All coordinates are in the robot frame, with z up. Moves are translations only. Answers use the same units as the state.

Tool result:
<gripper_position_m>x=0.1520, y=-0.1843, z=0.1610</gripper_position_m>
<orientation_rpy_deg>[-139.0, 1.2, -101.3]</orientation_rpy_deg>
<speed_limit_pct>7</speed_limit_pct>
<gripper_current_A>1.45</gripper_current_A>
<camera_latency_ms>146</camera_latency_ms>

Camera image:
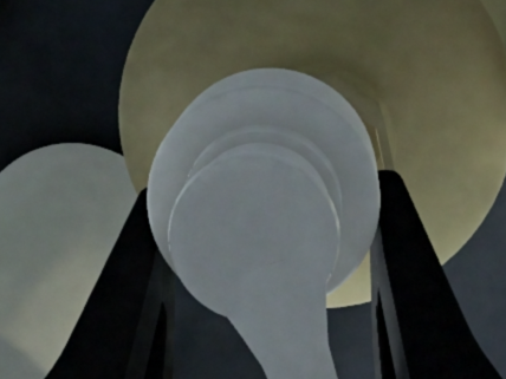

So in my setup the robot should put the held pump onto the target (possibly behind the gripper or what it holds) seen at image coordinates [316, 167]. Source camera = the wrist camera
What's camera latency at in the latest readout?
146 ms

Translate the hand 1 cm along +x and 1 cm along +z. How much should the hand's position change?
x=0.0100, y=0.0000, z=0.0100
